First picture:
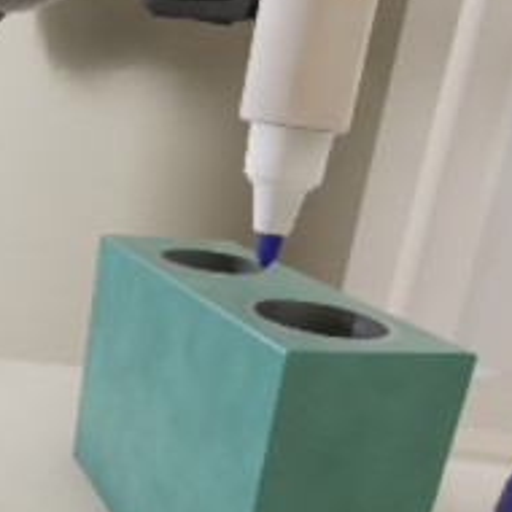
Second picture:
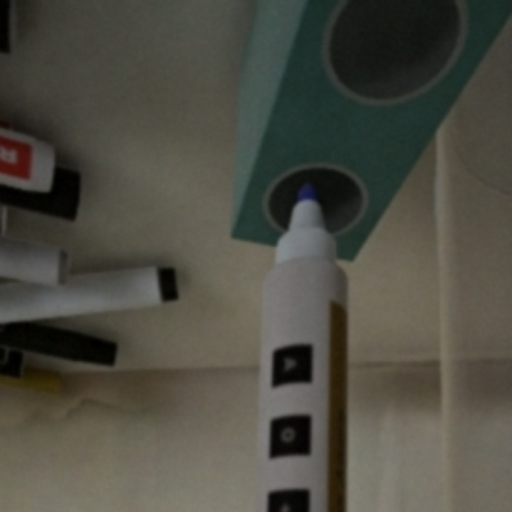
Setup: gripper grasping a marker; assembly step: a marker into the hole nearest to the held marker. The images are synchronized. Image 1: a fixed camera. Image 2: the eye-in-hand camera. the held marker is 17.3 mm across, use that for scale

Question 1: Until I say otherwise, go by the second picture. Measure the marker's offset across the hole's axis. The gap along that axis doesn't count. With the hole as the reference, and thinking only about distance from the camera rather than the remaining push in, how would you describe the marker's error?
Closer to the camera than the target

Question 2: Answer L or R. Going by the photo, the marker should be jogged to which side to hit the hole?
R

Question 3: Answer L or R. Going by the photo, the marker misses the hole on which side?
L
